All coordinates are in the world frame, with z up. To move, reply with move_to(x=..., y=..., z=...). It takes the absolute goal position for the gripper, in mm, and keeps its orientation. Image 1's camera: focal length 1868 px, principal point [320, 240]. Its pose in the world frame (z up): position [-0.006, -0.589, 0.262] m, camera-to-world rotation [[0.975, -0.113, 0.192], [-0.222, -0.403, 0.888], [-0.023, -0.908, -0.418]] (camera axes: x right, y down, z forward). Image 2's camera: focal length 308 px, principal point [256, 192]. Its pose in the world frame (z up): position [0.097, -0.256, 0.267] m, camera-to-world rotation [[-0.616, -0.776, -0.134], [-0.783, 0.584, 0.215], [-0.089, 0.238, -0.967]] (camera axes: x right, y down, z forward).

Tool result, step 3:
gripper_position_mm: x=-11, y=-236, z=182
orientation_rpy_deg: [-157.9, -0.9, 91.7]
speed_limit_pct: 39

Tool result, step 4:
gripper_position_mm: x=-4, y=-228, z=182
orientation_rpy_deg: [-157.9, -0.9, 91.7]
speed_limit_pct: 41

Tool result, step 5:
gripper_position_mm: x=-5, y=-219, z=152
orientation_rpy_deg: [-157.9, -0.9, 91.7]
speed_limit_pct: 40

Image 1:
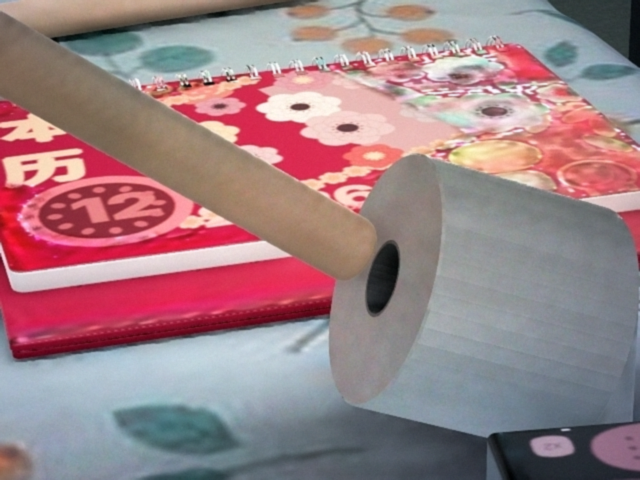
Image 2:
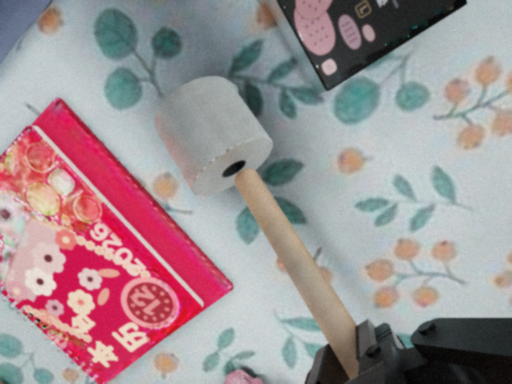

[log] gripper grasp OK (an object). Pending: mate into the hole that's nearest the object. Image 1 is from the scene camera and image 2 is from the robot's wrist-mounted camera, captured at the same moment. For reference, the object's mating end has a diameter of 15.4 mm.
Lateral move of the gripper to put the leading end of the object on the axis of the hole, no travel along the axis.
move_to(x=-7, y=-215, z=147)
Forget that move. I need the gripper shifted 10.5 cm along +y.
move_to(x=-5, y=-114, z=152)
